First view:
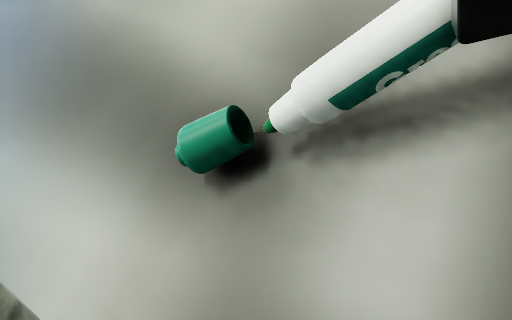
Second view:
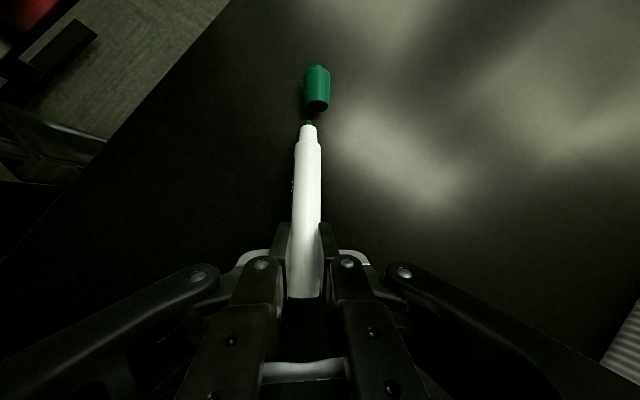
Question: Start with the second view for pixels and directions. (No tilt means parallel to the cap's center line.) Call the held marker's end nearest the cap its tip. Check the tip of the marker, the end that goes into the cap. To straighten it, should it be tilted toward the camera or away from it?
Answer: Toward the camera
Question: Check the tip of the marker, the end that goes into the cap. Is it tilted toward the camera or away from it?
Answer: Away from it
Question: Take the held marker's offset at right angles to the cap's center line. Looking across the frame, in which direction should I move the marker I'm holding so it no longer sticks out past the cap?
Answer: To the right.
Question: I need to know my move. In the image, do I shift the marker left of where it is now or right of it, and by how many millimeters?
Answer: Right of it, 5 mm
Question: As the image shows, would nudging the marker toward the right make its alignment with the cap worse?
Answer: No
